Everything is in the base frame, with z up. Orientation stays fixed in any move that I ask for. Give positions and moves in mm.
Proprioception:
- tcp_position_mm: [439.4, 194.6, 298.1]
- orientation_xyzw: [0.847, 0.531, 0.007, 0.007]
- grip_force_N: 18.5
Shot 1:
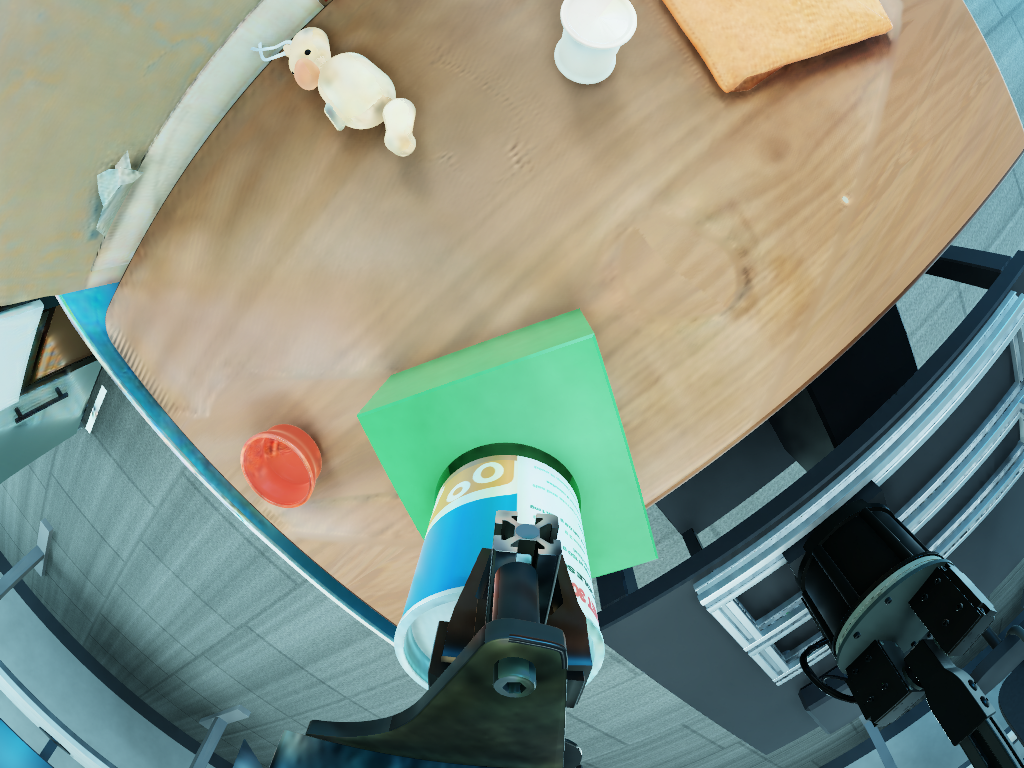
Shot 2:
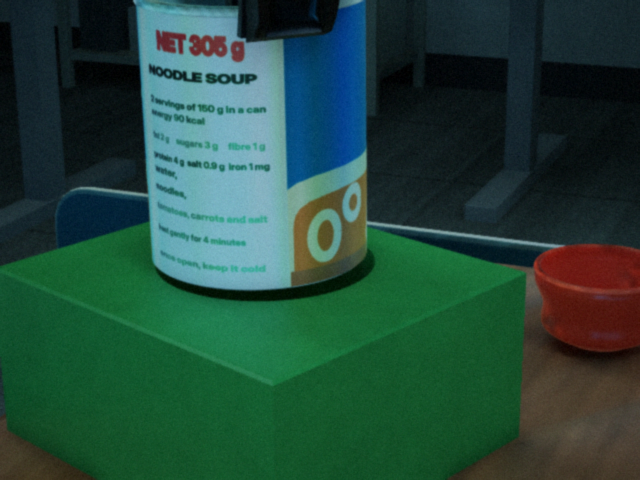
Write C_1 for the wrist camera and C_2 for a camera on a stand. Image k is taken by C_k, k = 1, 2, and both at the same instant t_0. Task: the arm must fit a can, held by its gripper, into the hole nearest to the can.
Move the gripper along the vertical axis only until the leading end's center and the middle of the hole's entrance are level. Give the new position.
[439.4, 194.6, 296.6]

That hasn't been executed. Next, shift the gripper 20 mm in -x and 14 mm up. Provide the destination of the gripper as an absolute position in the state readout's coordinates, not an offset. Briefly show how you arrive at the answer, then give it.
Now at [439.4, 194.6, 298.1]
Move by [-20.0, 0.0, 14.0]
x: 439.4 - 20.0 = 419.4
y: 194.6 + 0.0 = 194.6
z: 298.1 + 14.0 = 312.1
So: [419.4, 194.6, 312.1]
